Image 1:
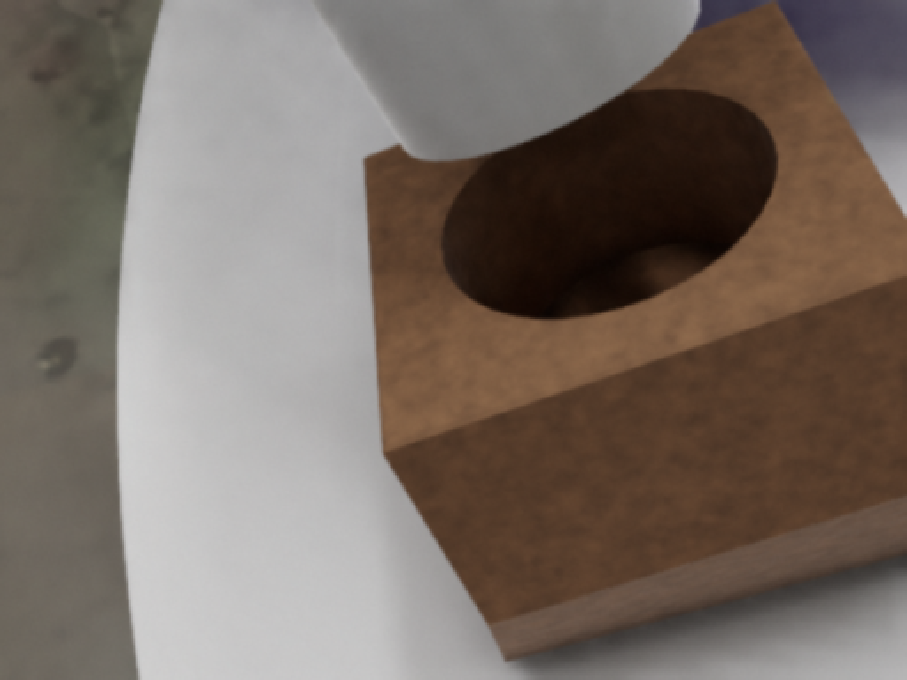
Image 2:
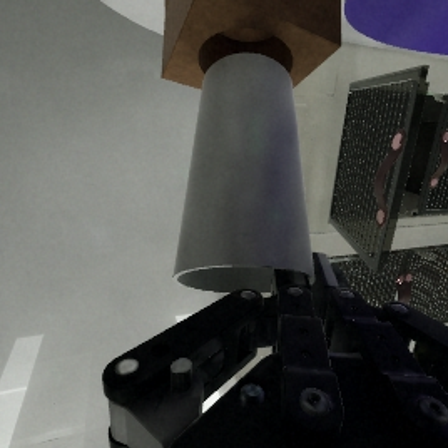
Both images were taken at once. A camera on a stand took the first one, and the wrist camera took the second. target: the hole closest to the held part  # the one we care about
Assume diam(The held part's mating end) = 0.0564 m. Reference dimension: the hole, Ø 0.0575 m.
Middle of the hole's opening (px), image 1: [602, 195]
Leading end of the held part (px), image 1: [545, 69]
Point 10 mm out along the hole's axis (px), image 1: [584, 148]
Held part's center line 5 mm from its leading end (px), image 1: [532, 42]
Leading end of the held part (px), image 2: [247, 91]
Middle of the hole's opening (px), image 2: [245, 63]
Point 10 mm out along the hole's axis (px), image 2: [245, 79]
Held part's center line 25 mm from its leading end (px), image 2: [247, 127]
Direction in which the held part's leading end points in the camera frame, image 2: [0.01, -0.95, 0.32]
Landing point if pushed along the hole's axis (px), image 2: [248, 56]
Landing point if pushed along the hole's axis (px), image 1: [586, 174]
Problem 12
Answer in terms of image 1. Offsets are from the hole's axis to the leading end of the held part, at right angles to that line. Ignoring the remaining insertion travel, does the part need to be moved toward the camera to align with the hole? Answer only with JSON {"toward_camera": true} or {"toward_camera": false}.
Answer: {"toward_camera": true}
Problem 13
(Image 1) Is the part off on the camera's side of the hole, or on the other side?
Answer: the other side
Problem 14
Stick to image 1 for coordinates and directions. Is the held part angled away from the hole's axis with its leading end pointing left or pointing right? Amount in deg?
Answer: 4.3° right
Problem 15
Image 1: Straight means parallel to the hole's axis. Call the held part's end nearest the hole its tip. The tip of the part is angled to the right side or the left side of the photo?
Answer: It is angled to the right side.
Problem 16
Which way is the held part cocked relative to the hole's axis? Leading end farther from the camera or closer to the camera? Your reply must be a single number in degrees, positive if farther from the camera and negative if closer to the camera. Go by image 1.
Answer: -11.4
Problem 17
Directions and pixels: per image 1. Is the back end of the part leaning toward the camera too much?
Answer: No
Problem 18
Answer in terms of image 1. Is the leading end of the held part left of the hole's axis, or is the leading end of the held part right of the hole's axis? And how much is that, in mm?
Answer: 1.3 mm left
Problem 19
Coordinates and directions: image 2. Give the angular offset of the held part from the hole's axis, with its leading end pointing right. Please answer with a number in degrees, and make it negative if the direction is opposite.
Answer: -0.4
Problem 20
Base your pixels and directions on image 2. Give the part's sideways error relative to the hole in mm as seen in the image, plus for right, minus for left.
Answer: +1.6 mm
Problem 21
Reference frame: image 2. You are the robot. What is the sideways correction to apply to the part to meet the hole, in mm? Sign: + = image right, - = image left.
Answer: -1.6 mm
